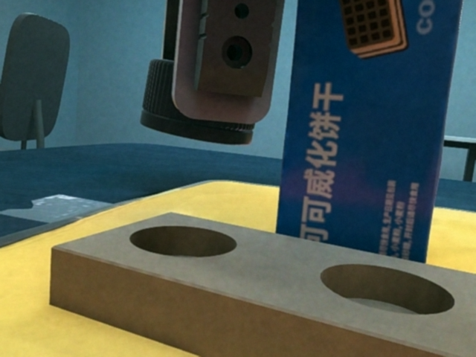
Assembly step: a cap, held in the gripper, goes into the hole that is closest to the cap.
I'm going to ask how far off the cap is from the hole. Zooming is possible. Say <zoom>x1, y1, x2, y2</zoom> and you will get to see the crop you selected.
<zoom>50, 87, 320, 357</zoom>
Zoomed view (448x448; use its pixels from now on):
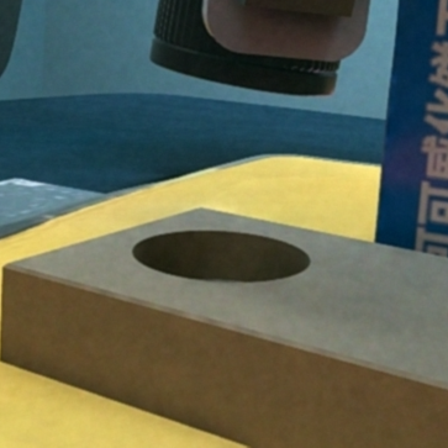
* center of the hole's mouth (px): [222, 253]
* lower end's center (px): [242, 76]
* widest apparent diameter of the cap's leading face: 187 px
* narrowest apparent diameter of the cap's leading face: 20 px
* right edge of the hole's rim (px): [310, 259]
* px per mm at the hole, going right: 5.5
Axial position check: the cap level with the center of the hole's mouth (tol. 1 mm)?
no
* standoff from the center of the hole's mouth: 3.31 cm
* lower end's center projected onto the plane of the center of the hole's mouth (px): [227, 273]
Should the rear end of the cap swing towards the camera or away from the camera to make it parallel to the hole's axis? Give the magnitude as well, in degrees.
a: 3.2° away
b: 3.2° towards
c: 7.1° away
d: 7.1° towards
a
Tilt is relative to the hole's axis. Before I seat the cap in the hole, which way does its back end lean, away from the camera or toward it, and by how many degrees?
Toward the camera, by 3.2 degrees.
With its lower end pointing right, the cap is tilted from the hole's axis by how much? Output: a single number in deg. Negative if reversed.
-5.8
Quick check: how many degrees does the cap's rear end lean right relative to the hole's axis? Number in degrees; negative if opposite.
5.8
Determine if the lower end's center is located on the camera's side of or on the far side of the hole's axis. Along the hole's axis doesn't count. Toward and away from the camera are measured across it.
camera's side
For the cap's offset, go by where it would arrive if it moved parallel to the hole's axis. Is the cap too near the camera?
Yes
